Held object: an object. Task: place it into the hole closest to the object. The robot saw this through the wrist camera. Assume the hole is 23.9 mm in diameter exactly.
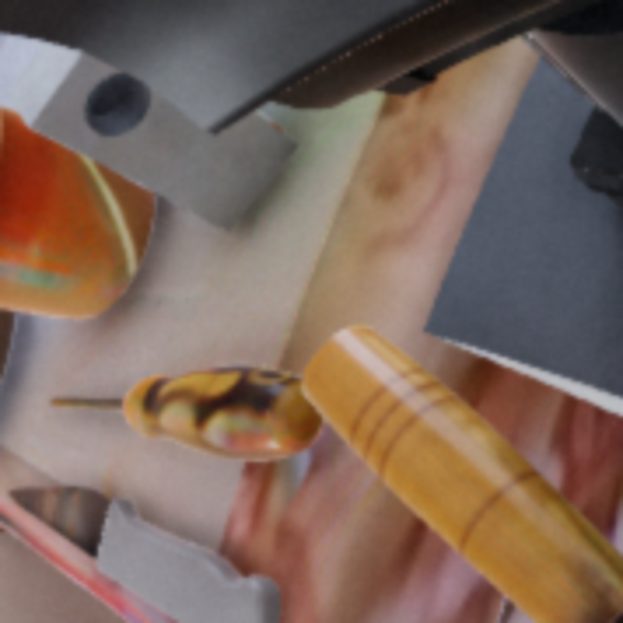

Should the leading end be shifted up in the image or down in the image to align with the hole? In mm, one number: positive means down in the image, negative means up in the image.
2.8
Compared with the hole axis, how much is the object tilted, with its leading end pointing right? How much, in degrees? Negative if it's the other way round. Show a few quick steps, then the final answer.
Leading end at (340, 363)
50 mm back along its center line: (495, 509)
If it were straight, that would be at (470, 510)
The difference has a component of 28.0 px right
At about 5.0 px/mm, that's 28.0 / 5.0 = 5.6 mm
Its tail end leans asin(5.6 / 50) = 6° that way, so its leading end points left
Final answer: -6
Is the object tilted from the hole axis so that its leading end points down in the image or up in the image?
Up
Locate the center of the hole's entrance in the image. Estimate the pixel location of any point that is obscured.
(118, 104)
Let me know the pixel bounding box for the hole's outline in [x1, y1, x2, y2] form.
[84, 72, 151, 136]
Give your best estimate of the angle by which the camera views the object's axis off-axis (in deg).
58 degrees
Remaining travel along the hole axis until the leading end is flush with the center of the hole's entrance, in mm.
Unclear at this size: about 150 to 185 mm. A closer look would settle it.
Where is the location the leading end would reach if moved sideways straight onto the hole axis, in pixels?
(353, 364)
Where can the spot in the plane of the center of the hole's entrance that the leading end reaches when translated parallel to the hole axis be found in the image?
(108, 102)
